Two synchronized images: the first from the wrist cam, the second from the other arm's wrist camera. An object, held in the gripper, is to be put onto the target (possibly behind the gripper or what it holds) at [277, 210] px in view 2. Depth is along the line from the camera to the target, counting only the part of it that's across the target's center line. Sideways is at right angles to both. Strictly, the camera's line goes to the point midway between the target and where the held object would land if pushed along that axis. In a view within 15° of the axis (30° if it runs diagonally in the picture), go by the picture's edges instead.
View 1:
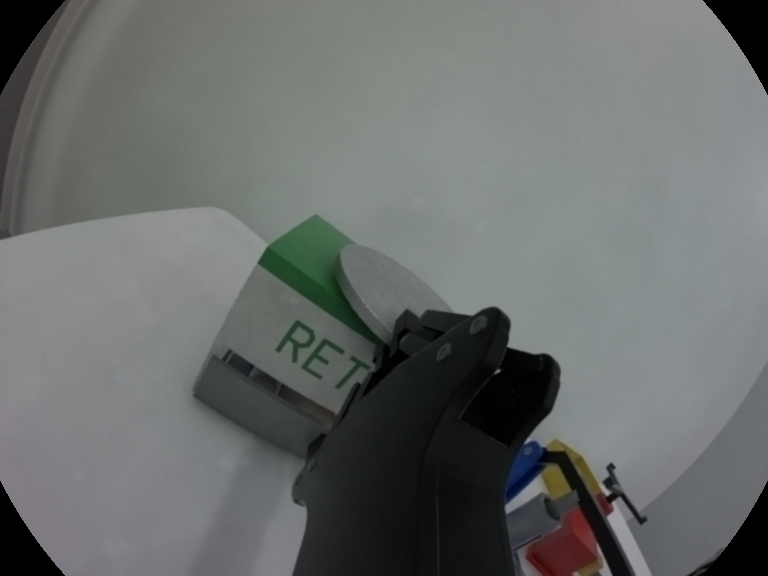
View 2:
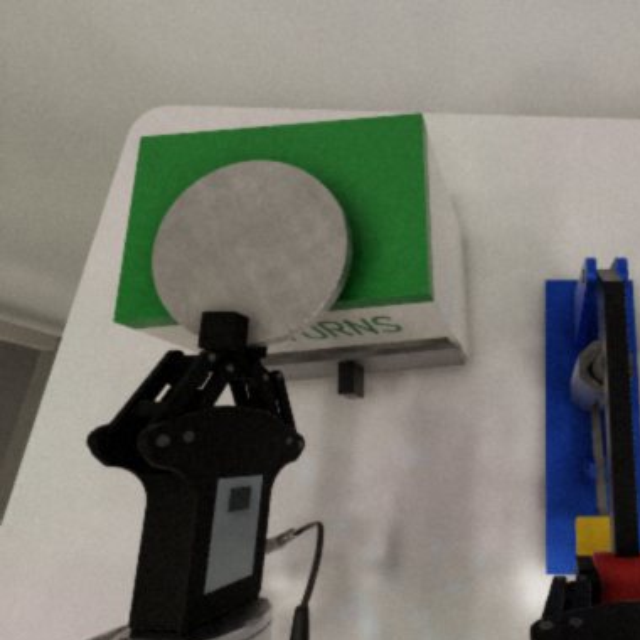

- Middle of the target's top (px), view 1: (402, 300)
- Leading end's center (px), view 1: (410, 310)
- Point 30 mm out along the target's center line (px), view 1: (431, 267)
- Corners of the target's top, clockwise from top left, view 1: (266, 245), (315, 213), (463, 324), (512, 411)
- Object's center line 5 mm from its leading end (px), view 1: (416, 304)
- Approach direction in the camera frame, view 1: [-0.62, 0.74, 0.26]
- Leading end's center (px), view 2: (258, 255)
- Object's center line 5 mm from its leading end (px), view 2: (250, 250)
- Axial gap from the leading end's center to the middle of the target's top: 6.8 mm
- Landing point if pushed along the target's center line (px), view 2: (267, 262)
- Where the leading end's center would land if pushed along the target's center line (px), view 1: (403, 319)
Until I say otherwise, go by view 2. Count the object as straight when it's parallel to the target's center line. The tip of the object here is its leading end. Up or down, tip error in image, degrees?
Up 4°
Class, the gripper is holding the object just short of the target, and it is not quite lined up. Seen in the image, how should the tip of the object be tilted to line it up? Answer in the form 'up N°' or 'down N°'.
down 4°
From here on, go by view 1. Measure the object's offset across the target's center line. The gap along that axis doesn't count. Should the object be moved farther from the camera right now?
Yes
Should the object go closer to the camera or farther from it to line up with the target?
Farther
